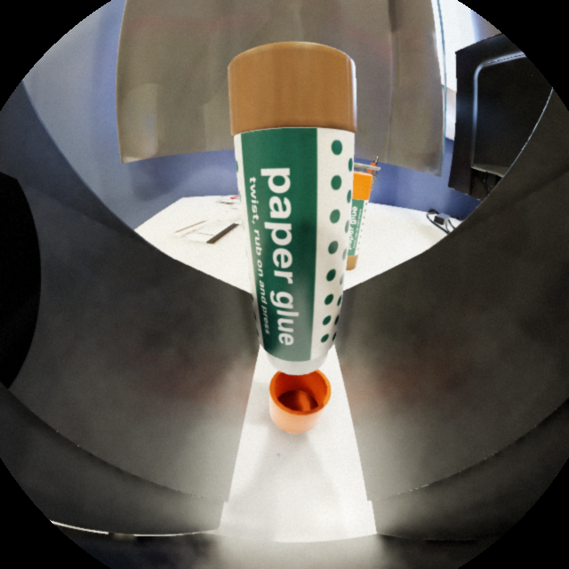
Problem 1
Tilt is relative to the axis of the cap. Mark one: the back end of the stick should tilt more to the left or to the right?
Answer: right
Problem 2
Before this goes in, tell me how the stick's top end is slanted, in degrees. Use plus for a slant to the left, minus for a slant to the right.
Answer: +5°
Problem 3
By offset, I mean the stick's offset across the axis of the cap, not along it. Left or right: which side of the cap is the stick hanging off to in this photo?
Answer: left
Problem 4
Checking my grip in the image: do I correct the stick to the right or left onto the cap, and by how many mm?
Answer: Right, 4.0 mm
